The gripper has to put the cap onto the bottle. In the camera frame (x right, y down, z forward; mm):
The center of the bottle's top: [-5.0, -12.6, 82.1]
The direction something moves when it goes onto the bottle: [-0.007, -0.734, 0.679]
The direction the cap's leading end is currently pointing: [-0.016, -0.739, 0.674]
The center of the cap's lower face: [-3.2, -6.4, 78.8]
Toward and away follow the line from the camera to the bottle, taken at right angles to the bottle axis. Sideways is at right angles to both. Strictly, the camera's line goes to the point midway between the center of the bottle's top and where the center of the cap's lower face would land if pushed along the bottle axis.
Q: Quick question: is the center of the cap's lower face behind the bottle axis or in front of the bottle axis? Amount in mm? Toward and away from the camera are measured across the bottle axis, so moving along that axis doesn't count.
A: behind, 1.6 mm
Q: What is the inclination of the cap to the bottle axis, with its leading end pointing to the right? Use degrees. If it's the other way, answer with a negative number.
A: -1
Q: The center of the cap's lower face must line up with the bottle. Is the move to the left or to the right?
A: left
